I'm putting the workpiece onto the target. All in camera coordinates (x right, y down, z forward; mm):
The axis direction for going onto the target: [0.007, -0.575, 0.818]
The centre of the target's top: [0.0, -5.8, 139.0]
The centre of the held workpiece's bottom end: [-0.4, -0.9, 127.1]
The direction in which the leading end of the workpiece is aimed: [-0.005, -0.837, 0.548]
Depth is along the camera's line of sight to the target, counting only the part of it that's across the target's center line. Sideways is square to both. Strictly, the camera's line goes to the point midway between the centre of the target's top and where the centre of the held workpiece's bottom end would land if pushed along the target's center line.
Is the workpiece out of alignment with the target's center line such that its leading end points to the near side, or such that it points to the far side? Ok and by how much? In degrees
near side, 22 degrees

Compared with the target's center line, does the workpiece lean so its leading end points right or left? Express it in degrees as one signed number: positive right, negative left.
-1

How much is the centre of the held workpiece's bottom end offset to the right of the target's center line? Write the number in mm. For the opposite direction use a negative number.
0

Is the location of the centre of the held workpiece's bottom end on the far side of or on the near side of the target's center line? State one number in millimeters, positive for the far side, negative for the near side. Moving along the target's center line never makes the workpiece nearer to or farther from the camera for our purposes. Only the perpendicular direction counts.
-3
